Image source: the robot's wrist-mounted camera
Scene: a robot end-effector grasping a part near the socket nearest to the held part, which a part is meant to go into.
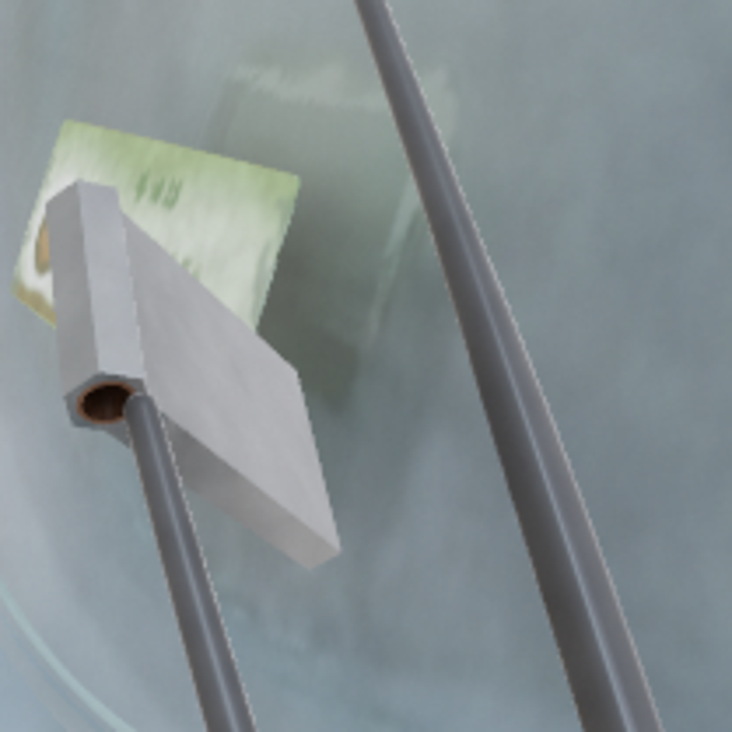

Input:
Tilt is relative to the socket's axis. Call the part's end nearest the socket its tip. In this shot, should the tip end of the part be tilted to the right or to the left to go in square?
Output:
It should be tilted to the right.
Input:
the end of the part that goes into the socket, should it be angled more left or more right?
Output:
right
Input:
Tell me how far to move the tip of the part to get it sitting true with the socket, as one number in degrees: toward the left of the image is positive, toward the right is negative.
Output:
-4.7°
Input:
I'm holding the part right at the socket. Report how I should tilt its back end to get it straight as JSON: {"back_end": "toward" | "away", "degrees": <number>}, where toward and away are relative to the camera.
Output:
{"back_end": "away", "degrees": 1.6}
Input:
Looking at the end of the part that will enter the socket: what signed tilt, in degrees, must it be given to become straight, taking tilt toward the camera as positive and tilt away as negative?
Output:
1.6°
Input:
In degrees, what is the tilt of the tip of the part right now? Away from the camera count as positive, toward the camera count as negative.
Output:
+1.6°
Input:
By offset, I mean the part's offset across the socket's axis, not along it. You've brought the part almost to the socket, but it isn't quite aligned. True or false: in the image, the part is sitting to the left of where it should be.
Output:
False
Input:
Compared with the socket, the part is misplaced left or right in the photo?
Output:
Right
